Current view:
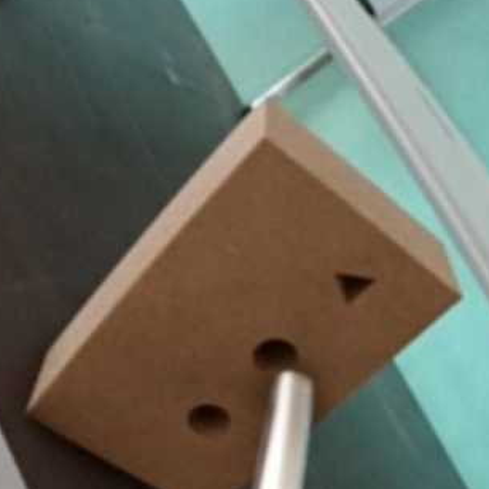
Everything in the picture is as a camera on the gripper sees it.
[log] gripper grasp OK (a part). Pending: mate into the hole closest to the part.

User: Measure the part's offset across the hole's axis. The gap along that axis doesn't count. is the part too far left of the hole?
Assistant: no

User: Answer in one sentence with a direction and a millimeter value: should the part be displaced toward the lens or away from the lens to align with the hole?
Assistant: It should be displaced 7.7 mm toward the lens.

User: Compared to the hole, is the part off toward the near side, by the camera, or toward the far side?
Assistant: Toward the far side, 7.7 mm.

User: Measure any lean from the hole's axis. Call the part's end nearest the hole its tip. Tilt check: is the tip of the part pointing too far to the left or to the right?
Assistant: right

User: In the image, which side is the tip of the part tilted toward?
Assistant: Right

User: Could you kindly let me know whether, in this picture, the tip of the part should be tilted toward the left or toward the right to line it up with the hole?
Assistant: The tip should be tilted toward the left.
